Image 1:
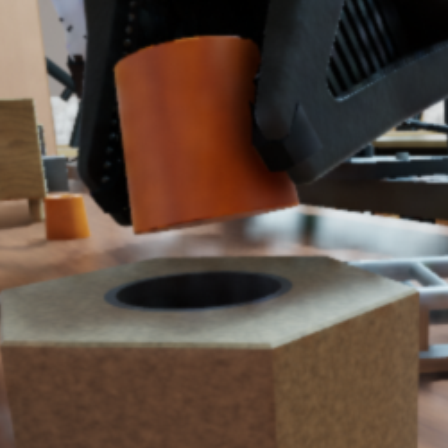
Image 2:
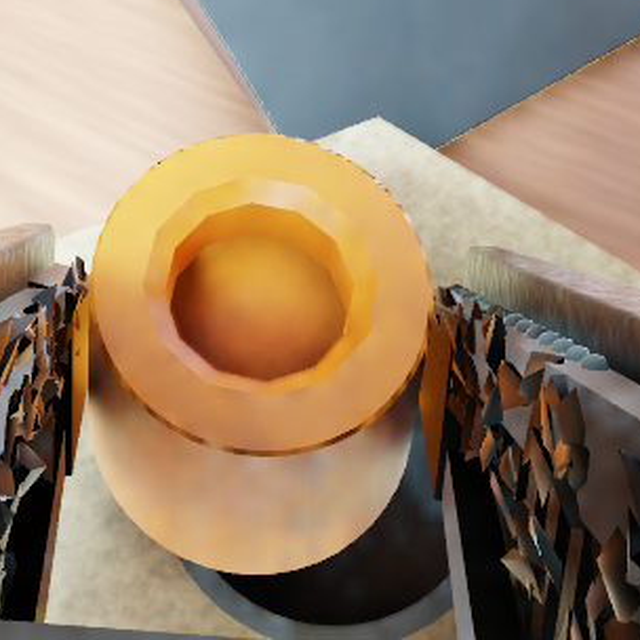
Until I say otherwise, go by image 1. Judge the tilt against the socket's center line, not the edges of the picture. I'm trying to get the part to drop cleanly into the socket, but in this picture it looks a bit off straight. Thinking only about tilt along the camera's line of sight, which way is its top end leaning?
Away from the camera
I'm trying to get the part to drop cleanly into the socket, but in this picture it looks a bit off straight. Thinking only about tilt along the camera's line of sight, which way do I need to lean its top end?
Toward the camera
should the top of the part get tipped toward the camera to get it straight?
yes
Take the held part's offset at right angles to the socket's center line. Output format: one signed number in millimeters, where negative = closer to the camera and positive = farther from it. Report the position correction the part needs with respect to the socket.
4
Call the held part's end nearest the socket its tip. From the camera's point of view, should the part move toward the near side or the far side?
Toward the far side.
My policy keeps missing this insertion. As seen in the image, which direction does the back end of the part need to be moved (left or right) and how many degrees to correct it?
Right, 7 degrees
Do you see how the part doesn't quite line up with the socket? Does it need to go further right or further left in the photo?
It needs to go further left.
